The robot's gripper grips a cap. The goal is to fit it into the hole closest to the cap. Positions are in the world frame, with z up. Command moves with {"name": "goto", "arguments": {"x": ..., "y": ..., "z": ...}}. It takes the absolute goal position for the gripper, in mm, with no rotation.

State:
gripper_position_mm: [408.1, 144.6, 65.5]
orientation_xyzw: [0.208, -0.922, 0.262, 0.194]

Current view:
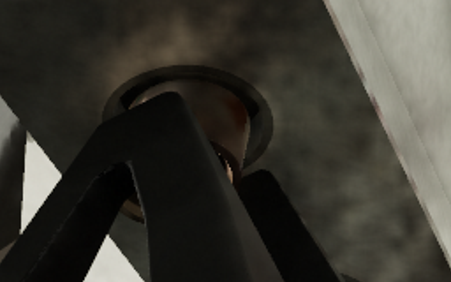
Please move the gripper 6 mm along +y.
{"name": "goto", "arguments": {"x": 408.1, "y": 150.6, "z": 65.5}}

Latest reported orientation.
[0.208, -0.922, 0.262, 0.194]
